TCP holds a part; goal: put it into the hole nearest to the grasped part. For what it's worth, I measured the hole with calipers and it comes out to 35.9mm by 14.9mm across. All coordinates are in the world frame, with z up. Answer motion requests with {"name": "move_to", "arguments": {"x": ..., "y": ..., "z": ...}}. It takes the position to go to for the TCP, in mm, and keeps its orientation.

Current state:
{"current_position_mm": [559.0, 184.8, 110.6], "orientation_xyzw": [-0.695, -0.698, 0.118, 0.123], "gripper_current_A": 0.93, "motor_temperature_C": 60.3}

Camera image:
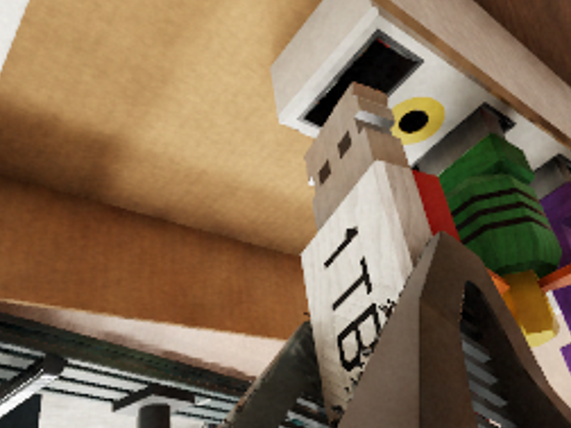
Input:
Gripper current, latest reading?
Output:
0.93 A
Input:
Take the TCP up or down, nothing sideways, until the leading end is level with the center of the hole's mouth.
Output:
{"name": "move_to", "arguments": {"x": 559.0, "y": 184.8, "z": 98.3}}
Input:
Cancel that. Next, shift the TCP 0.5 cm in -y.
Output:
{"name": "move_to", "arguments": {"x": 559.0, "y": 179.8, "z": 110.6}}
